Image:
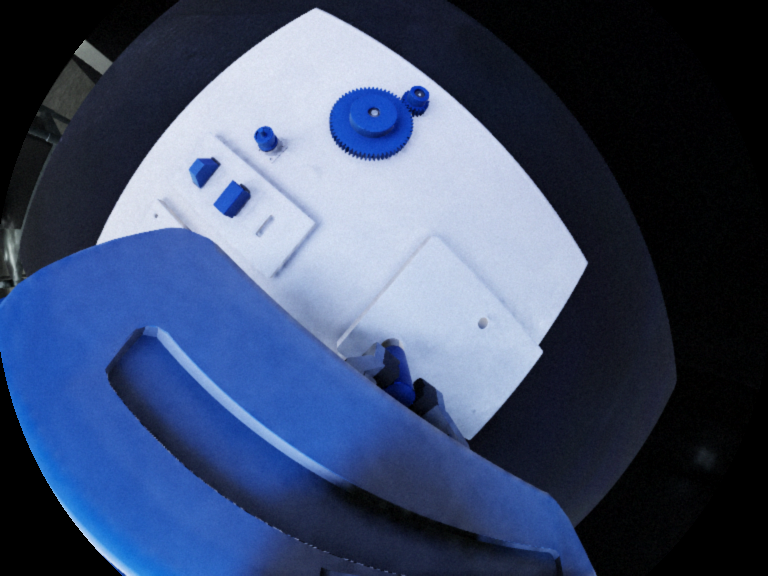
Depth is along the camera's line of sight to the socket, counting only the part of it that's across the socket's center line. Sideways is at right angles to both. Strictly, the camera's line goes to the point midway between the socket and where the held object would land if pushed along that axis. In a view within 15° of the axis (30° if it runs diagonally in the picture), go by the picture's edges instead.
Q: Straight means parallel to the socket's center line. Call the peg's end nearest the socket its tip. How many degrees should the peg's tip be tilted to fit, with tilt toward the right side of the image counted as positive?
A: -9°
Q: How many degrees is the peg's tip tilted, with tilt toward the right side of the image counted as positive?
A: 9°
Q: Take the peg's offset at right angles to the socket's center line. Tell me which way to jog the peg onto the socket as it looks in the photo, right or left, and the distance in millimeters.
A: Right, 1.6 millimeters
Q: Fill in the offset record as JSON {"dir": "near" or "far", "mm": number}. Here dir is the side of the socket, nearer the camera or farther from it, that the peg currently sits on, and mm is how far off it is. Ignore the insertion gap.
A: {"dir": "near", "mm": 4.6}
